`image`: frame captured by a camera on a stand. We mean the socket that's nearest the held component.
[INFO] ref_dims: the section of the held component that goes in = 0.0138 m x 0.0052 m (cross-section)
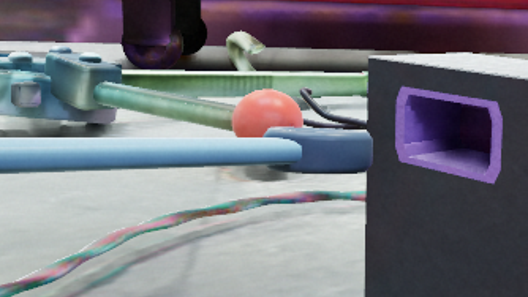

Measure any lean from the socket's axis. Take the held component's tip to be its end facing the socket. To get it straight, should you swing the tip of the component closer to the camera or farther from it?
closer
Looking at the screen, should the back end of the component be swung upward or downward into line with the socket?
downward
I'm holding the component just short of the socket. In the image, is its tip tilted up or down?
Down
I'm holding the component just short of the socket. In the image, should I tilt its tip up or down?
Up
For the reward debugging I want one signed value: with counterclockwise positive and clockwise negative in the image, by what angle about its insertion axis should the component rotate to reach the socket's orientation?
-4°
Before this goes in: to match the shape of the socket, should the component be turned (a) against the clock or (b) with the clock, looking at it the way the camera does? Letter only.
b
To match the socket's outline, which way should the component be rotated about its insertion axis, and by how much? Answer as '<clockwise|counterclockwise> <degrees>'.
clockwise 4
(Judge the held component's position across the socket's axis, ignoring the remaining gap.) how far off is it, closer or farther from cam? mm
farther, 1.8 mm
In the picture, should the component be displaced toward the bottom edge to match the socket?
No
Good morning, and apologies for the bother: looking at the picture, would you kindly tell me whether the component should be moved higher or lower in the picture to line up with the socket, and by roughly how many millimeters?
Higher, by 0.6 mm
